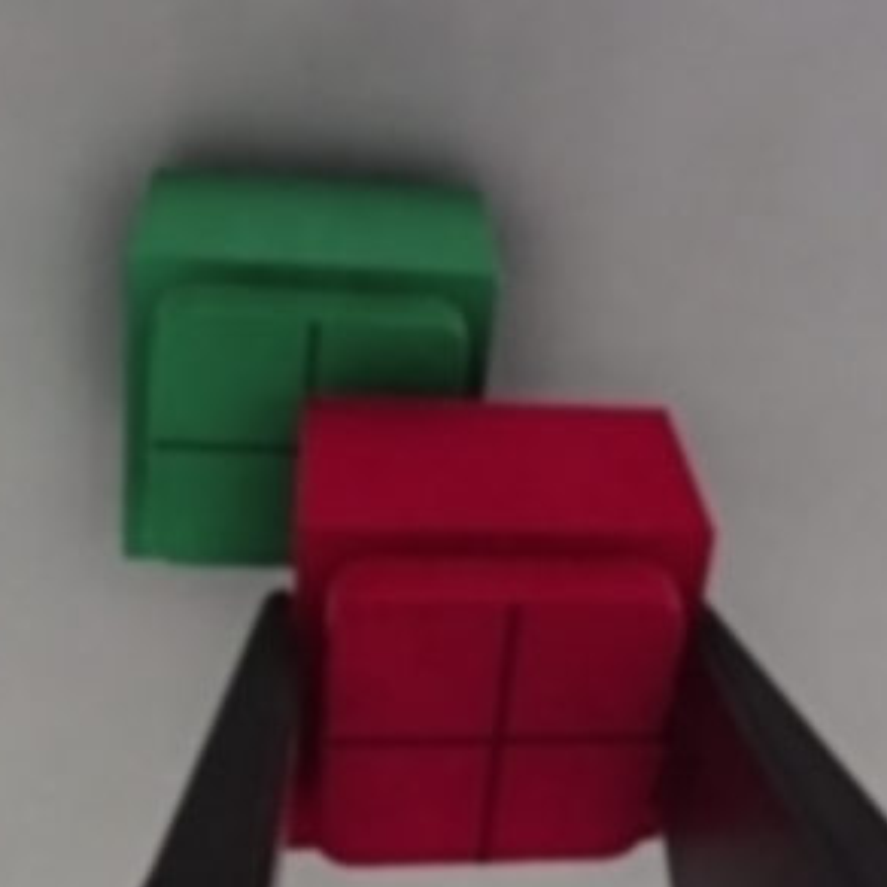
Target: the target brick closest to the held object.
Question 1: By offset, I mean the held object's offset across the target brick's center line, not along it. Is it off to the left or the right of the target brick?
right
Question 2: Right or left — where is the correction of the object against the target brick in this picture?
Left
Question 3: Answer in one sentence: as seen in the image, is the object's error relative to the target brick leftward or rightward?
Its error is rightward.
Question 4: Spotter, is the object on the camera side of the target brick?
No
